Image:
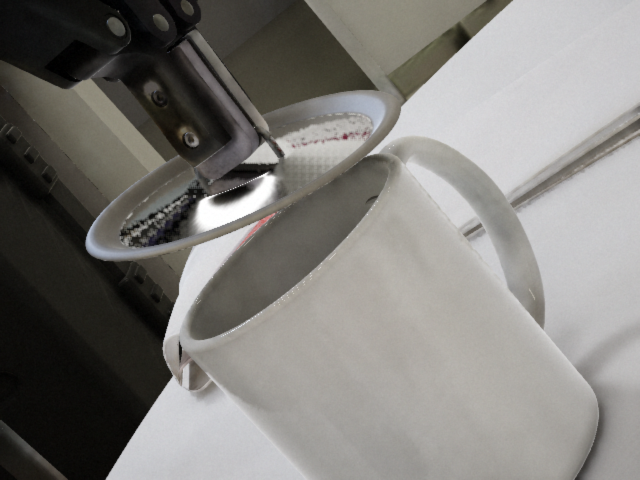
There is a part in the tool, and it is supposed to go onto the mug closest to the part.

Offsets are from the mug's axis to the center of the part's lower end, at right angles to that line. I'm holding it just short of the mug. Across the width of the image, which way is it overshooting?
To the right.
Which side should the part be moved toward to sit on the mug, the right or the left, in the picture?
left
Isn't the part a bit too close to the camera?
No
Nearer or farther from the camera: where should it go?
nearer
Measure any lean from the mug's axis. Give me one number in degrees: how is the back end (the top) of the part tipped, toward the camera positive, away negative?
+5.0°
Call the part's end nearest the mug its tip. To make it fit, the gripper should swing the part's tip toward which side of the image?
Right
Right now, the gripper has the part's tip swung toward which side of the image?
Left
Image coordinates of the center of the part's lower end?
(245, 179)
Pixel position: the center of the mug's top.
(284, 245)
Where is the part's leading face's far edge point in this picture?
(223, 150)
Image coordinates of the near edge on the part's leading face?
(273, 214)
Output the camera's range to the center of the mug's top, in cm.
39.5 cm
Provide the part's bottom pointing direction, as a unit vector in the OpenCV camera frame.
[0.40, 0.86, 0.33]
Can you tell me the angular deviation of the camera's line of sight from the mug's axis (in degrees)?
75.6
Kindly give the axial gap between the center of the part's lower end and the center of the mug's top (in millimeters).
19.5
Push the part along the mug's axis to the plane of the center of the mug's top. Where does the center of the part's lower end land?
(288, 228)
